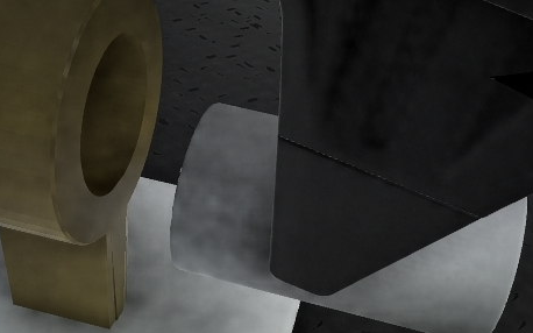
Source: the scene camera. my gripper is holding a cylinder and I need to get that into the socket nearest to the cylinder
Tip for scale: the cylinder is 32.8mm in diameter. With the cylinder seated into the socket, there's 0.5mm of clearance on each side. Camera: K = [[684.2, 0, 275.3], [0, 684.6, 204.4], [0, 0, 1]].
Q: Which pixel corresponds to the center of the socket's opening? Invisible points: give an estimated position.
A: (116, 115)
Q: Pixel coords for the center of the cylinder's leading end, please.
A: (196, 185)
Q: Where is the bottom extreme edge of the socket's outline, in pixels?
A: (99, 196)
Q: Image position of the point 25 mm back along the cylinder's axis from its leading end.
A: (321, 215)
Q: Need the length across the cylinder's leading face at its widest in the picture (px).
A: 171
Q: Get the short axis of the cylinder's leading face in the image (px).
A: 40
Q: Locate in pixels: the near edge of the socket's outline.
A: (84, 105)
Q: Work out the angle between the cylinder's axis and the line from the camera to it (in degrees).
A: 77
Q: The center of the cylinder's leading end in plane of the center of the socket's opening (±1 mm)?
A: no
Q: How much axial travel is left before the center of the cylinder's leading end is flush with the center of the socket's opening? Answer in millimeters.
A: 21 mm
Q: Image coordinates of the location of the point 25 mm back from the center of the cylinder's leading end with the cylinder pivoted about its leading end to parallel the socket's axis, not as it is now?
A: (321, 214)
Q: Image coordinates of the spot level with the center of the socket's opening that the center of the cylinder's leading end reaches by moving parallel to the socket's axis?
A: (95, 162)
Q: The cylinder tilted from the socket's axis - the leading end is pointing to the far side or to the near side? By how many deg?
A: 1° to the far side
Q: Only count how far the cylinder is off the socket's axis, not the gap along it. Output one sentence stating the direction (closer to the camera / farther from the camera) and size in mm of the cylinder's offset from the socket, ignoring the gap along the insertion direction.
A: The cylinder is 6 mm closer to the camera.
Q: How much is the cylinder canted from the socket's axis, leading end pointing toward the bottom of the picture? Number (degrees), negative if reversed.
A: 0
